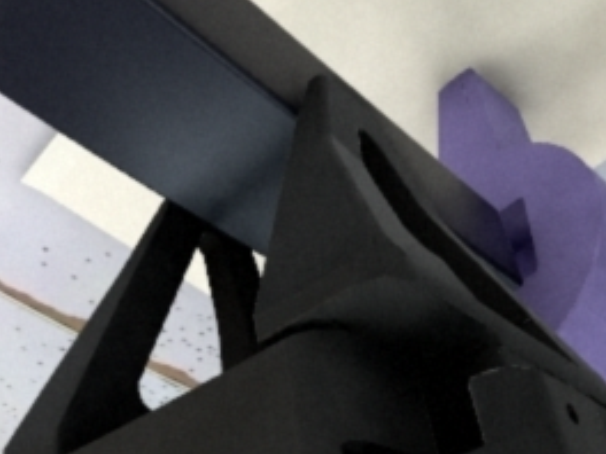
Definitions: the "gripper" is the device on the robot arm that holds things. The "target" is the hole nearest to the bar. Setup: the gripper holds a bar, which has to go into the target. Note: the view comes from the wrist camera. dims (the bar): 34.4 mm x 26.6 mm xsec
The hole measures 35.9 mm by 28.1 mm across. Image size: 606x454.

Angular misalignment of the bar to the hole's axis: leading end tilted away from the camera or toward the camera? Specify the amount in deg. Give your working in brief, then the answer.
Leading end at x=459, y=277
50 mm back along its center line: x=345, y=198
If it were straight, that would be at x=322, y=185
The difference has a component of 21.2 px toward the camera
At about 1.95 px/mm, that's 21.2 / 1.95 = 10.9 mm
Its tail end leans asin(10.9 / 50) = 13° that way, so its leading end points away from the camera
=> 13° away

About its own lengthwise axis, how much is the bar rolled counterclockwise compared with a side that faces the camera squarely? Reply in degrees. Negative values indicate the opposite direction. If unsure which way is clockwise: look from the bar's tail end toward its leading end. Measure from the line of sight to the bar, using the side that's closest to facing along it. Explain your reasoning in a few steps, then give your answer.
Across its leading end, its midline runs from x=409, y=305 to x=512, y=246
Square to the camera, that would run from x=424, y=328 to x=495, y=225
So it's rolled about 32° clockwise
=> -32

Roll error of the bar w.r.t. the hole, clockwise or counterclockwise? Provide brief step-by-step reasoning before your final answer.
Across its leading end, its midline runs from x=409, y=305 to x=512, y=246
Matched to the hole, that would run from x=409, y=302 to x=513, y=249
So it's rolled about 3° counterclockwise
=> counterclockwise

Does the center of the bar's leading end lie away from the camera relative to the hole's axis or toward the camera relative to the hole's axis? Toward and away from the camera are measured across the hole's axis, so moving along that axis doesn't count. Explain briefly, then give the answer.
Leading end at x=459, y=277, hole at x=481, y=263
Gap along the axis ≈ 6.5 mm
Pushed straight in, it lands at x=475, y=287
Its miss has a component of 8.7 px toward the camera
Scale that way ≈ 2.24 px/mm
Offset = 8.7 / 2.24 = 3.9 mm
=> toward
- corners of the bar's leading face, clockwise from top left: x=400, y=267, x=499, y=208, x=527, y=286, x=419, y=345
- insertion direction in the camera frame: [0.68, 0.55, 0.48]
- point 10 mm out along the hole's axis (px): x=457, y=247
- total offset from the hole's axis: 7.5 mm
